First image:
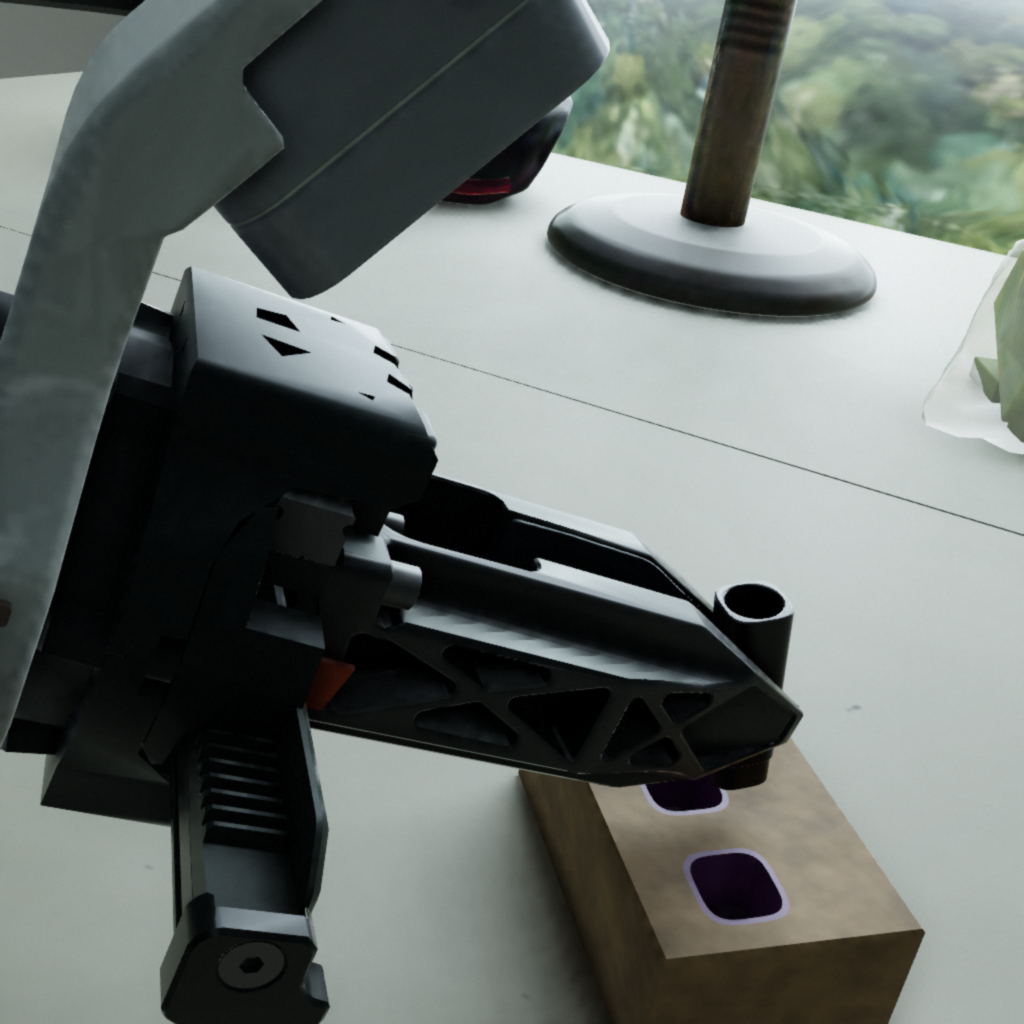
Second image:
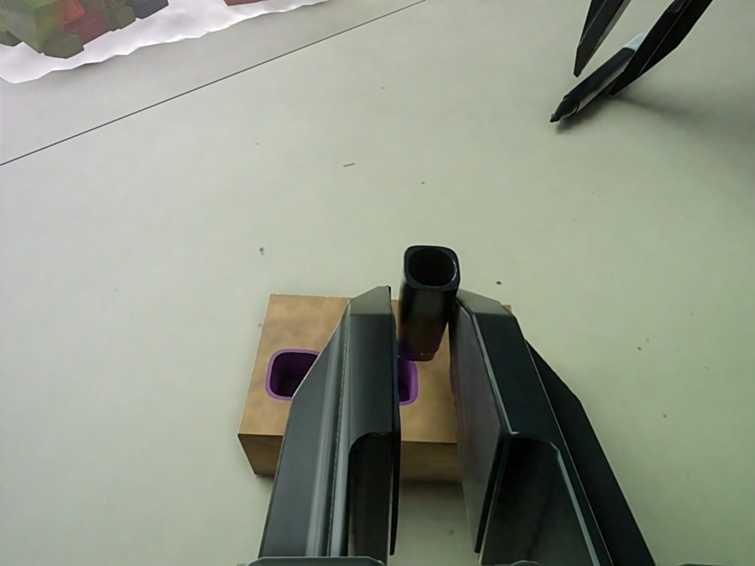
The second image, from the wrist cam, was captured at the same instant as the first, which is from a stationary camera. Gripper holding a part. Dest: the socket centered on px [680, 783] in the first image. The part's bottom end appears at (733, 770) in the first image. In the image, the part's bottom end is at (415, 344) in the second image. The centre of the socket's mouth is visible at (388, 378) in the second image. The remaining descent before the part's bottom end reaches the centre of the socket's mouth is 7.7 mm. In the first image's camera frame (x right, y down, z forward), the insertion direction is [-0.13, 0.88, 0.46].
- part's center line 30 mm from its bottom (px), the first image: (752, 617)
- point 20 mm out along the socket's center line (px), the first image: (704, 688)
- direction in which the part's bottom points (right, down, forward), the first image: [0.00, 0.87, 0.49]
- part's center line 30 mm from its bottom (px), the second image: (429, 275)
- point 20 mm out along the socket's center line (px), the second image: (393, 332)
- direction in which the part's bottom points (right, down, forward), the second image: [-0.03, 0.56, 0.83]
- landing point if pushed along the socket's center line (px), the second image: (412, 361)
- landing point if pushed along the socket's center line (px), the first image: (723, 806)

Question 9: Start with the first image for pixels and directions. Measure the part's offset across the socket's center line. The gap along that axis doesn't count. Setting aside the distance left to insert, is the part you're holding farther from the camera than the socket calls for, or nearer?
Nearer

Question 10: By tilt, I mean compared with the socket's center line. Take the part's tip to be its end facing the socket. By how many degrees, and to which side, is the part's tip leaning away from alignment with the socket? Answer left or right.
6 degrees, right

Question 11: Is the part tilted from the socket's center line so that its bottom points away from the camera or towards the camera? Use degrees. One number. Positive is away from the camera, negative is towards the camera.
3

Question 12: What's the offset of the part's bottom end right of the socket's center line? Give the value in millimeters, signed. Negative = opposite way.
7.8

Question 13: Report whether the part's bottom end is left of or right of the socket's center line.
right
